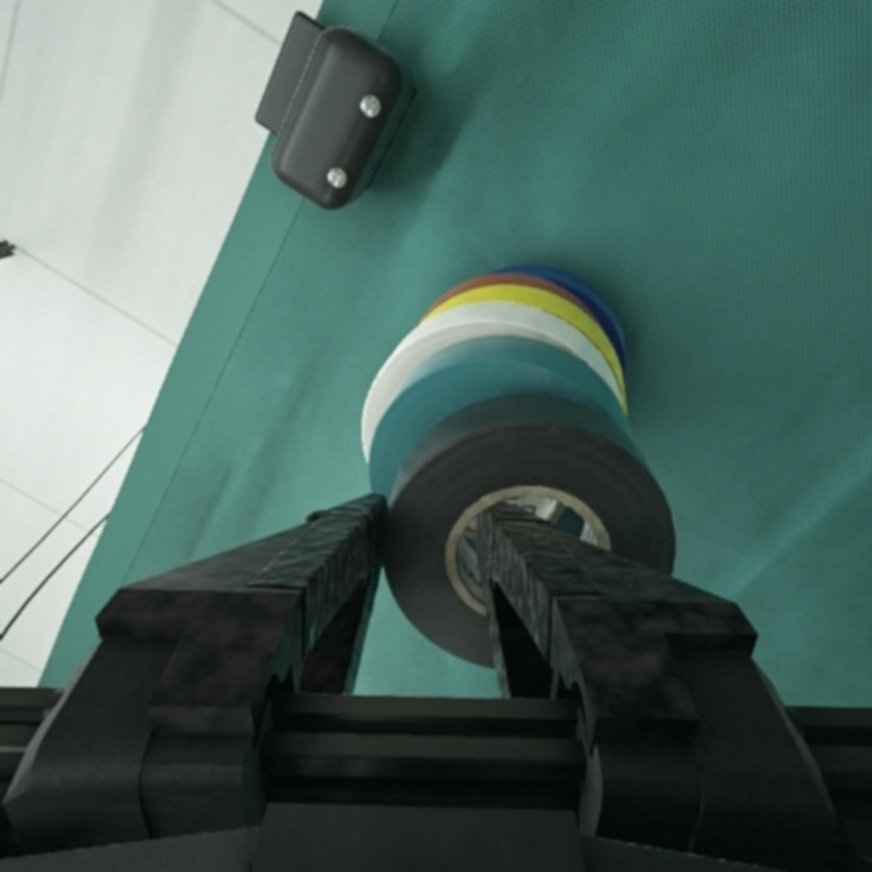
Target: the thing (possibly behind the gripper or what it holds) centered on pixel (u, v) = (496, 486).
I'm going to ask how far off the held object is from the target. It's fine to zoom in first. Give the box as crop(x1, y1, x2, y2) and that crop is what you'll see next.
crop(300, 200, 800, 700)
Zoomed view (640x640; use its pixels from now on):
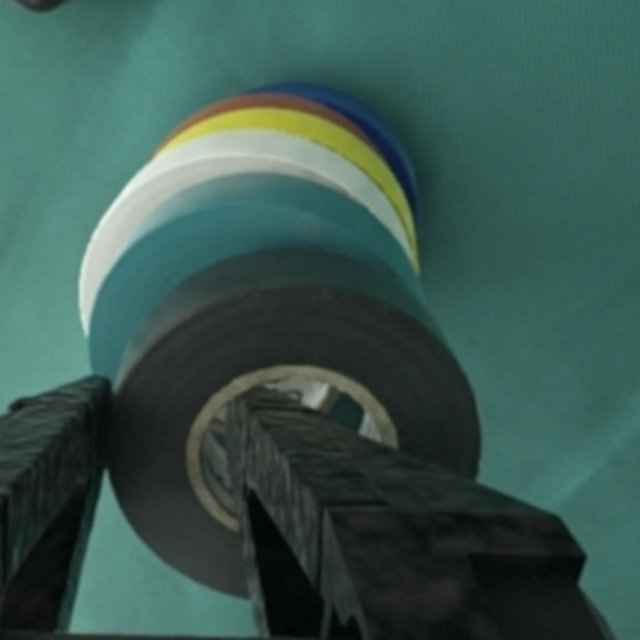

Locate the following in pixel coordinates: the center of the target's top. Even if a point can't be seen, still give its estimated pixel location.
(251, 365)

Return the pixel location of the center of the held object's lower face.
(284, 406)

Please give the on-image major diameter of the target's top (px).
347 px

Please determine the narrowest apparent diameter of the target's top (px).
297 px

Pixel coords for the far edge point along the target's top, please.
(227, 499)

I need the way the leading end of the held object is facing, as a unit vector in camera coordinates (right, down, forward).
[0.05, -0.39, 0.92]

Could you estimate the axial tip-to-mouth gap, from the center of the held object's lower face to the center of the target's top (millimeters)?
7.3 mm

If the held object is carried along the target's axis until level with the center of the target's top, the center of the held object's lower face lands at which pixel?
(287, 386)

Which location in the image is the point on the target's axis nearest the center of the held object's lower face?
(247, 384)

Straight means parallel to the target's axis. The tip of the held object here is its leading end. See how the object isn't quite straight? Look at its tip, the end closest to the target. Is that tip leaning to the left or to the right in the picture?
Left

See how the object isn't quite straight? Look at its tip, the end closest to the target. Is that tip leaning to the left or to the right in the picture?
Left

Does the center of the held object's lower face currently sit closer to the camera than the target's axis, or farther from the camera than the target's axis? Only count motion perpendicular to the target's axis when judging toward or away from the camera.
farther

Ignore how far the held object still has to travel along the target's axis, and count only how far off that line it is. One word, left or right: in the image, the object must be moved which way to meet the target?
left

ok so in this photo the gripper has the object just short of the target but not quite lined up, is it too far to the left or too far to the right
too far to the right

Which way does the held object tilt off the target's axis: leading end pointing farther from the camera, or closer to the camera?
farther

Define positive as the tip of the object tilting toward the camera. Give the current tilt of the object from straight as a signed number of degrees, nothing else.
-5

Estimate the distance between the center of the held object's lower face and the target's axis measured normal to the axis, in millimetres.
8.6 mm

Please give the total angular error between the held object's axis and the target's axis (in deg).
9 degrees
